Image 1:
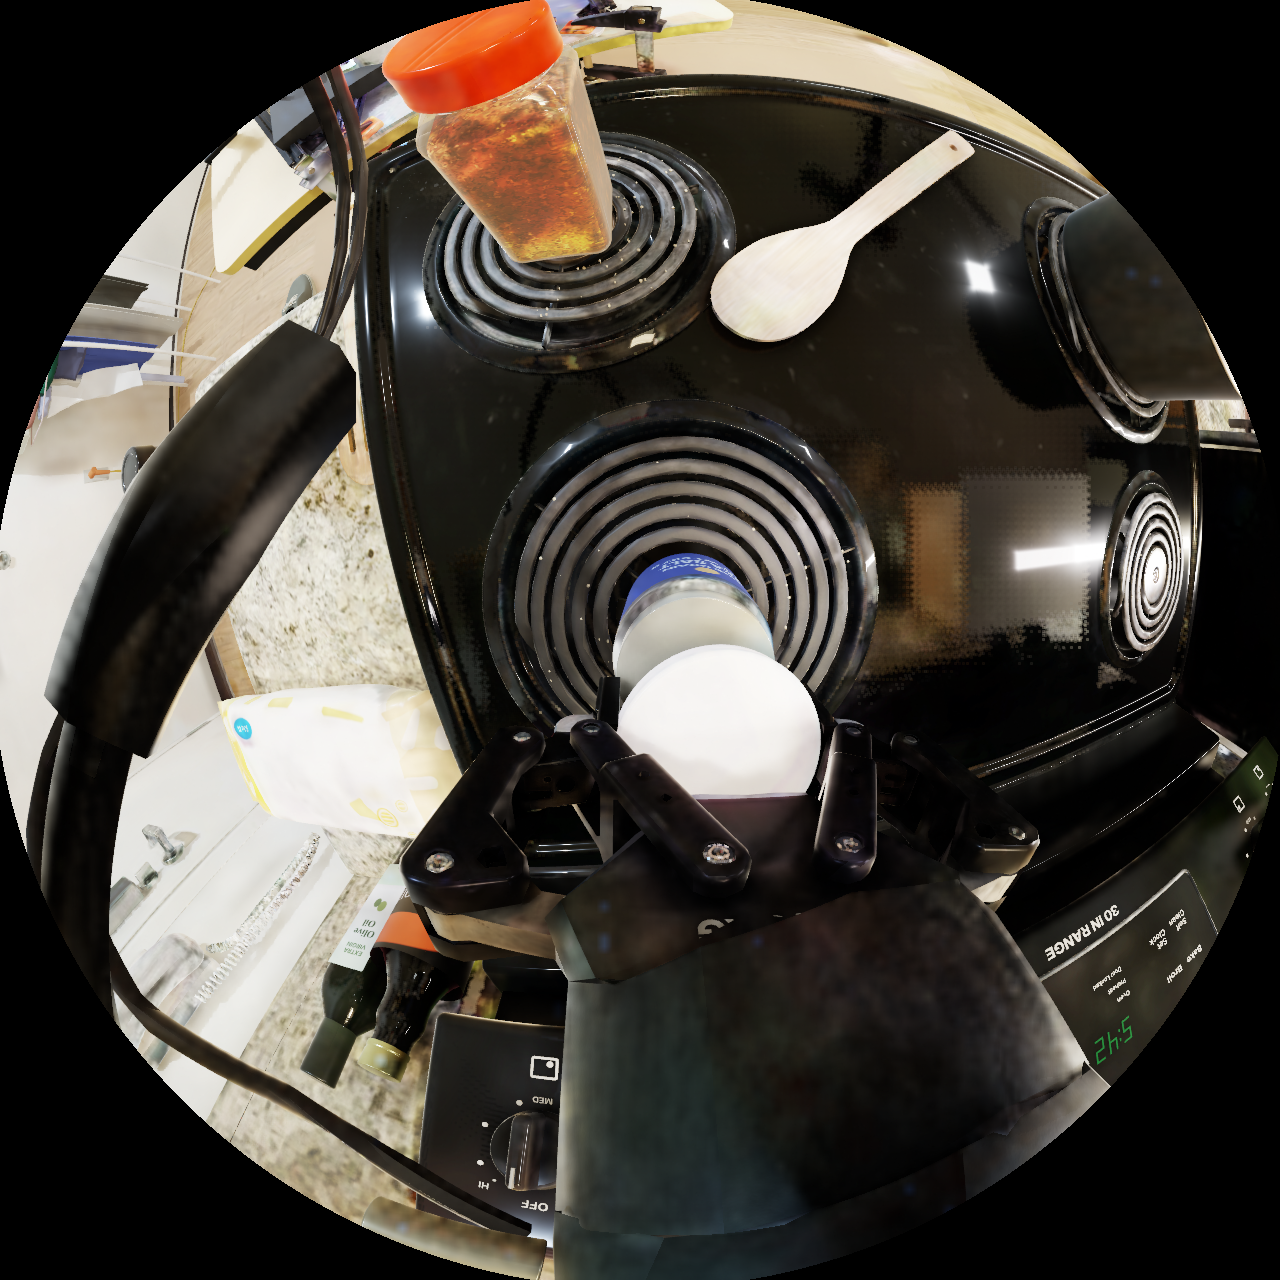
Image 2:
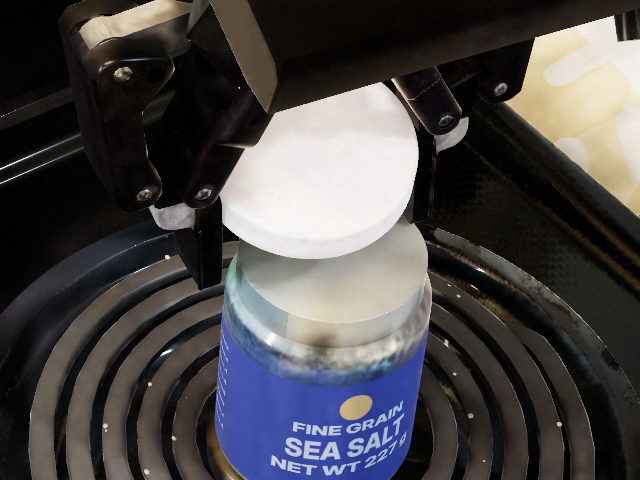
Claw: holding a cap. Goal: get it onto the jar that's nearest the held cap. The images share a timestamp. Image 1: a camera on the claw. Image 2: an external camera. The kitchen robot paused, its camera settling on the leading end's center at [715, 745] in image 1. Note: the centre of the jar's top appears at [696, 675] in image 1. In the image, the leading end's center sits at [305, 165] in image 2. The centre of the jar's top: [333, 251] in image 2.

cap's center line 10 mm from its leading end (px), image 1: [721, 755]
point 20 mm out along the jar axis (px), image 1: [701, 700]
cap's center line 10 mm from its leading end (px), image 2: [309, 146]
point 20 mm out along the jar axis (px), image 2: [339, 204]
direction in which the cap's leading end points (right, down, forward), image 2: [-0.11, 0.52, 0.84]
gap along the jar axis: 26 mm
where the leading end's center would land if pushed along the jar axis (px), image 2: [298, 227]
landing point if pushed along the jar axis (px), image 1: [707, 709]
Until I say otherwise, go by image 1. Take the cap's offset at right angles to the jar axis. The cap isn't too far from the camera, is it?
Yes, it is.
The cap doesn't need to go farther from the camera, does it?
No, it doesn't.
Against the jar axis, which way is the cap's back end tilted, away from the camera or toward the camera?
toward
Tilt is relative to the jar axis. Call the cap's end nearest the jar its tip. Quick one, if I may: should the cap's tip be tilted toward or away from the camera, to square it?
Toward
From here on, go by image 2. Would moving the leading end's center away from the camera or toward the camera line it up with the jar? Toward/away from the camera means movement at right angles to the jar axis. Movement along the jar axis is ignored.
toward
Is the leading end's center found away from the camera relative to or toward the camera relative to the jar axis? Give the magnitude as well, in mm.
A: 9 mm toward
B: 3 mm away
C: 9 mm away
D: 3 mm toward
C
